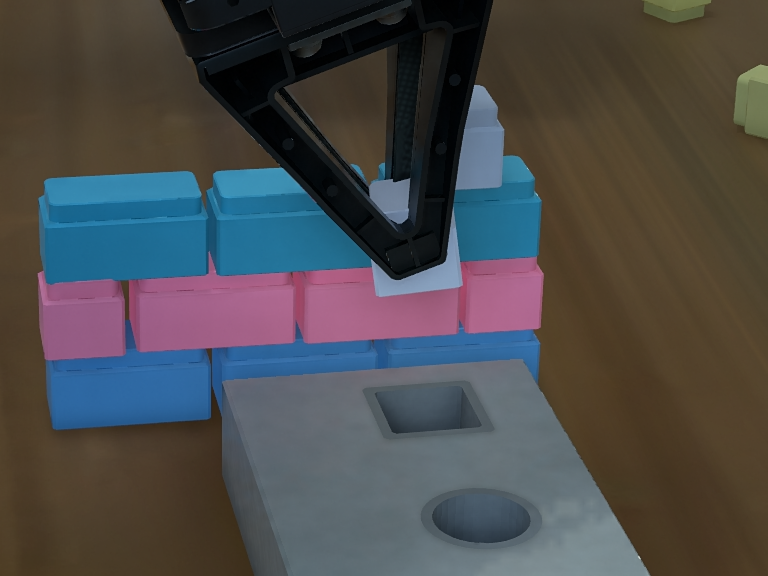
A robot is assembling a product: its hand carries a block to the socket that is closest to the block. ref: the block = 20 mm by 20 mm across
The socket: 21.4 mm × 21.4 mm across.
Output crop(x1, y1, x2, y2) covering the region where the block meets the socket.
crop(200, 180, 550, 530)
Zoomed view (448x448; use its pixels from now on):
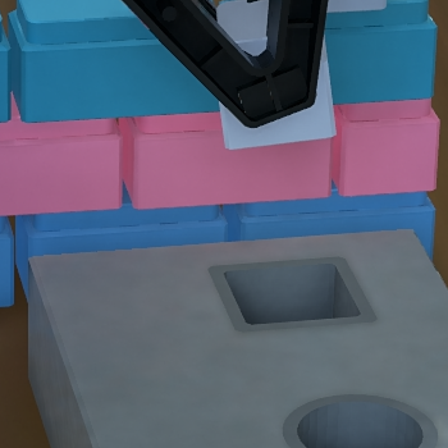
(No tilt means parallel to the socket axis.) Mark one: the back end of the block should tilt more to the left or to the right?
right
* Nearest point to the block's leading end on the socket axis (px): (297, 134)
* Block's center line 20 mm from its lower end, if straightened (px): (282, 17)
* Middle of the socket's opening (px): (291, 293)
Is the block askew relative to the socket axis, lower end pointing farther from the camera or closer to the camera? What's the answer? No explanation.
Farther
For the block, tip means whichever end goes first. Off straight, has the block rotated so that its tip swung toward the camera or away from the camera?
Away from the camera
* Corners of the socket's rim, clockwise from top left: (222, 271), (334, 263), (362, 316), (246, 325)
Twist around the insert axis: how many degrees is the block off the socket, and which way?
10°, clockwise
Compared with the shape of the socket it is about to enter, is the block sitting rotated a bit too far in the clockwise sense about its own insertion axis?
Yes
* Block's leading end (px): (278, 118)
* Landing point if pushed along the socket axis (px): (273, 277)
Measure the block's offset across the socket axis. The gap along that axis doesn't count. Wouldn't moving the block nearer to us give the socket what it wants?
Yes
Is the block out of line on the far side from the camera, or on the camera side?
On the far side from the camera, 6 mm.
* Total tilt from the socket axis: 9°
